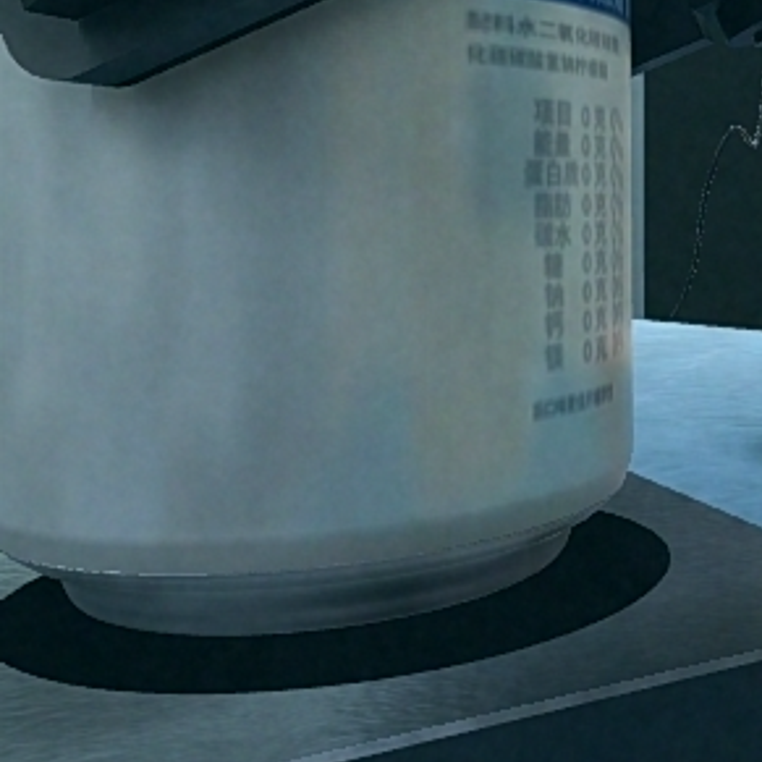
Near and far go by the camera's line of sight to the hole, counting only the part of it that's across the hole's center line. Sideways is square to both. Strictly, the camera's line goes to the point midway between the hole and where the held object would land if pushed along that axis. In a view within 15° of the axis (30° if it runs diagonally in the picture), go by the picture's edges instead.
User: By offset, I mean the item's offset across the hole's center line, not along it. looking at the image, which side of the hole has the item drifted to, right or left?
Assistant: left

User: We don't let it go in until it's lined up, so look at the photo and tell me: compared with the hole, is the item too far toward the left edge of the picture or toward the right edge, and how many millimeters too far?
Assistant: Toward the left edge, 2 mm

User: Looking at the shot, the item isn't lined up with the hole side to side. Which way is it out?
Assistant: Left
